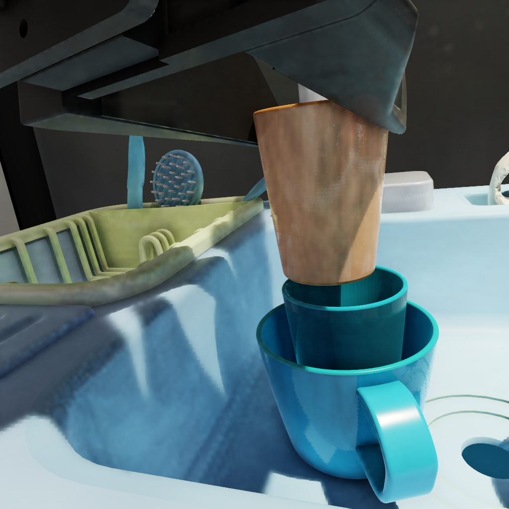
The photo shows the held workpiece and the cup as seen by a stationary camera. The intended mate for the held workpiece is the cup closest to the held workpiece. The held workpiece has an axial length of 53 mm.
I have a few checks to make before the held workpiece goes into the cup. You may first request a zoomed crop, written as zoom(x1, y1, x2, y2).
zoom(220, 130, 500, 410)
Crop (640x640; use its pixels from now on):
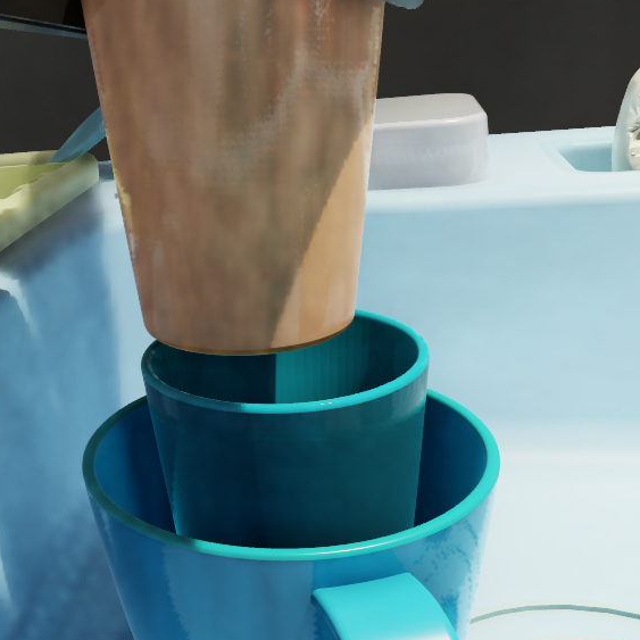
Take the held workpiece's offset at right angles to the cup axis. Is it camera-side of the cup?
No.
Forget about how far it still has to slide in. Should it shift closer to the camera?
Yes
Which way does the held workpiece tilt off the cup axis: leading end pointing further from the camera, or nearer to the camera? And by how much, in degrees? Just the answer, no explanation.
1° nearer
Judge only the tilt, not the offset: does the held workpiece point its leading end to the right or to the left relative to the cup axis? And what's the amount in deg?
1° left
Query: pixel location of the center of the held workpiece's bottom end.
(247, 322)
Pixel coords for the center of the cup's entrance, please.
(280, 349)
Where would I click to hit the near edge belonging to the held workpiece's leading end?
(247, 358)
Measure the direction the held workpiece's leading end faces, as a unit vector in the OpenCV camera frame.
[0.10, 0.96, 0.26]
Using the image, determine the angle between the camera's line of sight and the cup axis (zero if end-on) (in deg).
69
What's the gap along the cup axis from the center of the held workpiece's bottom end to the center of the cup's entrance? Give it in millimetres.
3.9 mm
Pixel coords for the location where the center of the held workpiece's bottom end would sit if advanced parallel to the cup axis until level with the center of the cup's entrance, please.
(248, 346)
